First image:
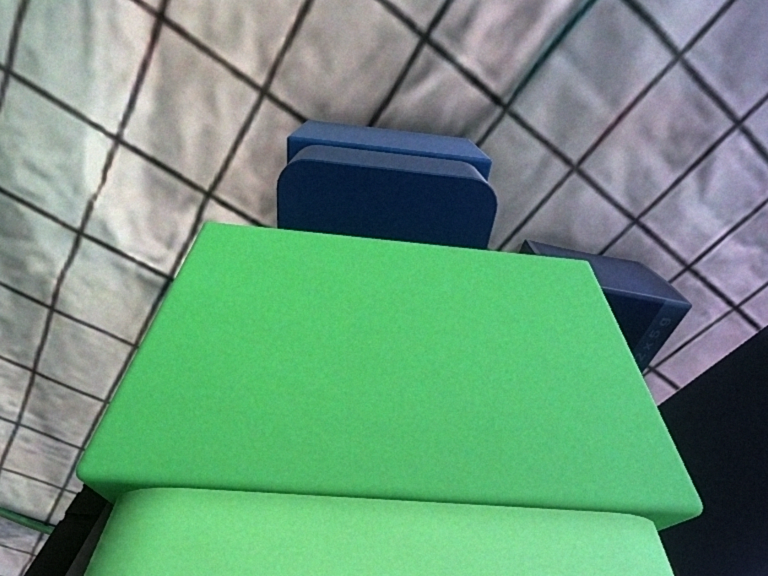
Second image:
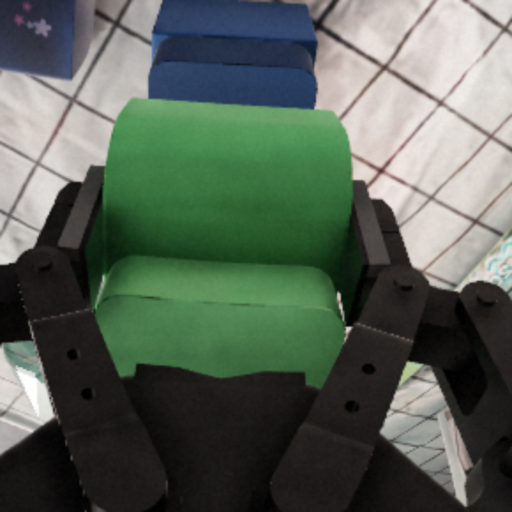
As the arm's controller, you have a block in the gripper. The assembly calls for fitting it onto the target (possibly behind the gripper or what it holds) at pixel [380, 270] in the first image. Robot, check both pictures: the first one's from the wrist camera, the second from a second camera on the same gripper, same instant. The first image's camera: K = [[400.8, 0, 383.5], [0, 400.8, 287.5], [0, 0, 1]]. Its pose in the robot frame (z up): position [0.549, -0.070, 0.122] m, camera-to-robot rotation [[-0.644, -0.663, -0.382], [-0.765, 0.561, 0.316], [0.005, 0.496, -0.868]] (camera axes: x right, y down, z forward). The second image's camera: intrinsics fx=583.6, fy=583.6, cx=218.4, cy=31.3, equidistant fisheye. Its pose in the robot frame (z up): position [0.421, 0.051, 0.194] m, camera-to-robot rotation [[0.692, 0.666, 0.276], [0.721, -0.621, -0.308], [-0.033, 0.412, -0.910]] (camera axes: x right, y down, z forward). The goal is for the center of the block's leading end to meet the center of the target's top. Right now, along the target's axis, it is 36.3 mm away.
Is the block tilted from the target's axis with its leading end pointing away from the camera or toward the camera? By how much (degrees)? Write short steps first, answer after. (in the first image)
Leading end at (381,349)
30 mm back along its center line: (376,501)
If it were straight, that would be at (381,474)
The difference has a component of 35.3 px away from the camera
At about 3.92 px/mm, that's 35.3 / 3.92 = 9.0 mm
Its tail end leans asin(9.0 / 30) = 17° that way, so its leading end points toward the camera
Final answer: toward, 17°
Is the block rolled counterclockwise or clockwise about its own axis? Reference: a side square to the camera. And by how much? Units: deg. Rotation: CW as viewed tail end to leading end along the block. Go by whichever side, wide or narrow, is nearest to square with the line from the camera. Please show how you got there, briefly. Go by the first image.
Across its leading end, its midline runs from (234,337) to (521,361)
Square to the camera, that would run from (237,345) to (525,354)
So it's rolled about 5° clockwise
Final answer: clockwise, 5°
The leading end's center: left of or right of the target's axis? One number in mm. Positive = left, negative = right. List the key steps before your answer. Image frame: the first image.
Leading end at (381,349), target at (380,270)
Gap along the axis ≈ 36.3 mm
Pushed straight on, it lands at (381,272)
Its miss has a component of 1.6 px right
Scale that way ≈ 3.4 px/mm
Offset = 1.6 / 3.4 = 0.5 mm
Final answer: -0.5
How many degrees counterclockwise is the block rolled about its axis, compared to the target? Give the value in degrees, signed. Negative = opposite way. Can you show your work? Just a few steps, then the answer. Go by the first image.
Across its leading end, its midline runs from (234,337) to (521,361)
Matched to the target, that would run from (234,337) to (521,360)
So it's rolled about 0°
Final answer: 0
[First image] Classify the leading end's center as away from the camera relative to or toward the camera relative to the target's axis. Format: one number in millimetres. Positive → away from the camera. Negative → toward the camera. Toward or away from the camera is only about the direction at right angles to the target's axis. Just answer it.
0.4
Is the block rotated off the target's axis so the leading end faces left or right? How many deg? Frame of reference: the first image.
right, 1°
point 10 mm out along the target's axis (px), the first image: (379,287)
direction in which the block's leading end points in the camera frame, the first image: [0.02, -0.73, 0.68]
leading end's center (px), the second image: (225,199)
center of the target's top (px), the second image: (229,135)
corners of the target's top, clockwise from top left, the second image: (146,58), (321,68), (300,201), (149,192)
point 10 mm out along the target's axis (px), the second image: (229,151)
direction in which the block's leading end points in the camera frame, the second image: [0.03, -0.12, 0.99]
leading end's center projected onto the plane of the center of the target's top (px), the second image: (228,134)
